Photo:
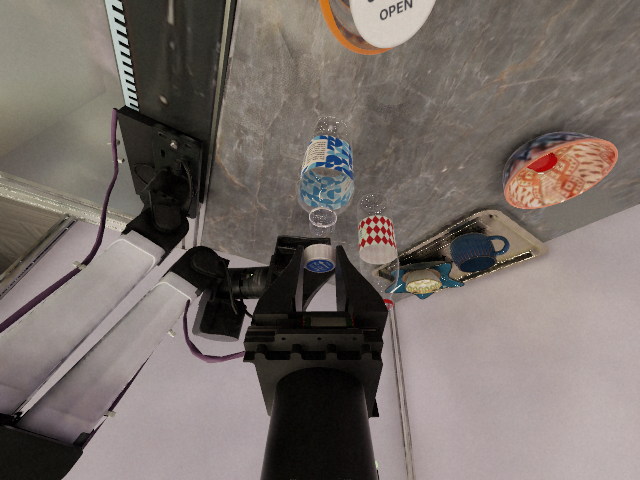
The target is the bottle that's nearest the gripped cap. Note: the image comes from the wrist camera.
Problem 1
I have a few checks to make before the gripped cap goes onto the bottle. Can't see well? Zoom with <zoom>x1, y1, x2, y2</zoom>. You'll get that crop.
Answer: <zoom>270, 180, 370, 280</zoom>
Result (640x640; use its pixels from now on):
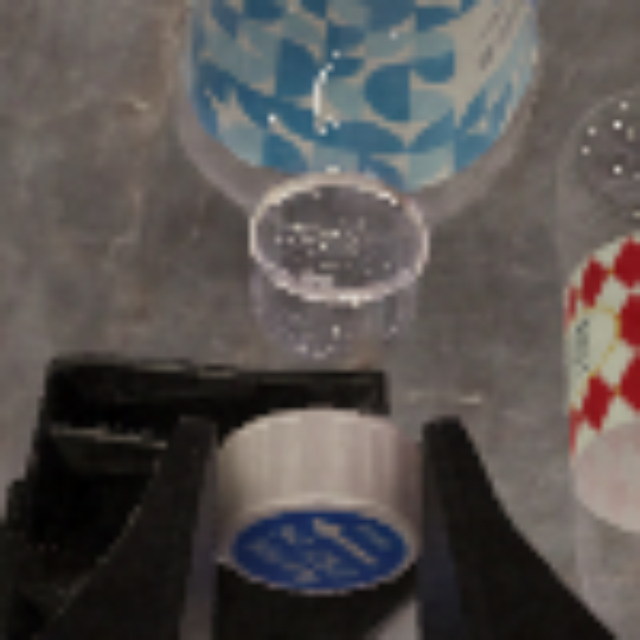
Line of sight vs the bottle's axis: 51°

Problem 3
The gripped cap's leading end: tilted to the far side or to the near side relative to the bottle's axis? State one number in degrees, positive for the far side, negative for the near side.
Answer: -3
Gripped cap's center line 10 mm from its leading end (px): [319, 522]
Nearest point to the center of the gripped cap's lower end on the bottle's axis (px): [319, 463]
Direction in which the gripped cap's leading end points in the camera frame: [0.00, -0.83, 0.55]

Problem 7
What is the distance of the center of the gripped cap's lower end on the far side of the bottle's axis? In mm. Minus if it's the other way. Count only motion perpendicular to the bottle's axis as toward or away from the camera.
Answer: -0.1
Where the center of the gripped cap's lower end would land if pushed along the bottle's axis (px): [332, 315]
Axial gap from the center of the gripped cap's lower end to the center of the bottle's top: 28.3 mm
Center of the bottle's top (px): [332, 315]
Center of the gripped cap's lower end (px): [319, 462]
